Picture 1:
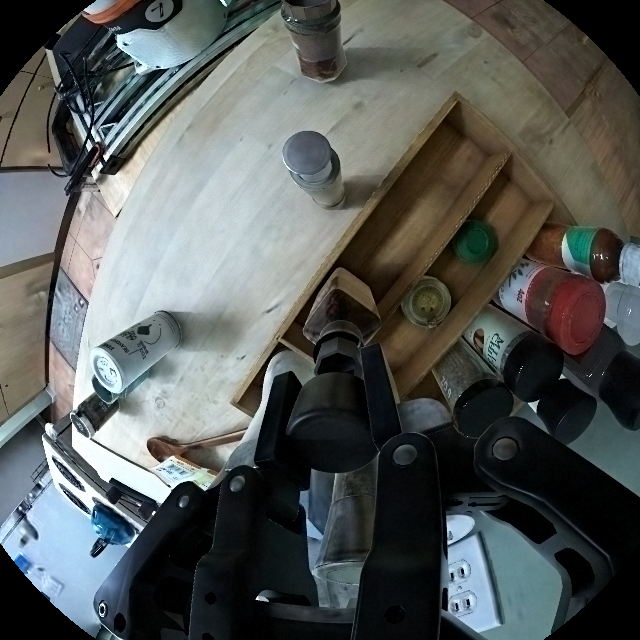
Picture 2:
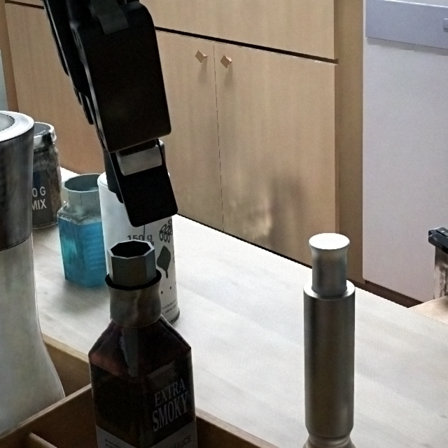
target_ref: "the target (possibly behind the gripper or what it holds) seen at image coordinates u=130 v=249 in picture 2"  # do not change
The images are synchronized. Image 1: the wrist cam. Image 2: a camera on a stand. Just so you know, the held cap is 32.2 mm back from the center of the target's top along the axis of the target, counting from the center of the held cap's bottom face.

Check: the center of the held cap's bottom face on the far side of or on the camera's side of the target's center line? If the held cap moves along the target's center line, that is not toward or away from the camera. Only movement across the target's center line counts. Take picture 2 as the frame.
Camera's side
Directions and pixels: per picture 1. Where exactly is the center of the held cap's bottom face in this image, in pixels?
(337, 406)
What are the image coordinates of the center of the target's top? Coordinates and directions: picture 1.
(338, 371)
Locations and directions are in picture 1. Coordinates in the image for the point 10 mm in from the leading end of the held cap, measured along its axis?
(335, 426)
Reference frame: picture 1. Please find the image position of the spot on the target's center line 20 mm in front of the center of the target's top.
(336, 398)
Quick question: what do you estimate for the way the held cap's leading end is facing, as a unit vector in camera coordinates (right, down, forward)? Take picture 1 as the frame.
[0.11, -0.35, 0.93]
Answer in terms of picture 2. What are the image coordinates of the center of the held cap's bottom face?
(137, 184)
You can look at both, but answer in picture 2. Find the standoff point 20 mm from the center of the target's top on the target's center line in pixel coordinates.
(127, 209)
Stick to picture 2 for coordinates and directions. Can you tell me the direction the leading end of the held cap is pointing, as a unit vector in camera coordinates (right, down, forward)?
[0.06, 0.93, 0.37]
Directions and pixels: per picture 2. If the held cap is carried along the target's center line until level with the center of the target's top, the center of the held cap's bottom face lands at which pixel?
(142, 249)
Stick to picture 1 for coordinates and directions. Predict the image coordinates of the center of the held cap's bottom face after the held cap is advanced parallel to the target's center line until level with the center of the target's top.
(340, 360)
